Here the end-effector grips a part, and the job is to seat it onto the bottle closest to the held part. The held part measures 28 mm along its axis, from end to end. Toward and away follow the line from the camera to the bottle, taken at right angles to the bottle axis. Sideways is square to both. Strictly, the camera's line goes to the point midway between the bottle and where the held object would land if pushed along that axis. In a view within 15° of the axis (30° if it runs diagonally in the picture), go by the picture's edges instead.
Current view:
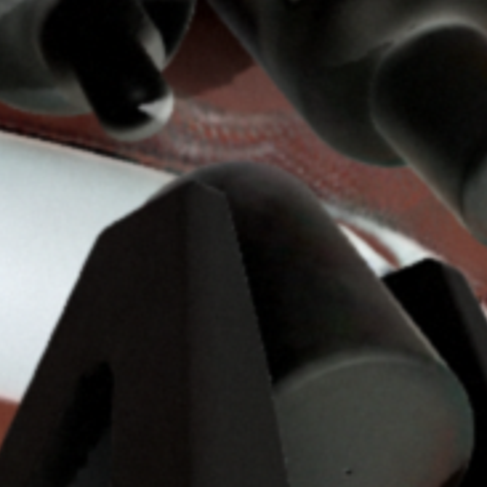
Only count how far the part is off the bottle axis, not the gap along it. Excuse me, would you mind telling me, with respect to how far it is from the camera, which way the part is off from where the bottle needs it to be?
Too near the camera
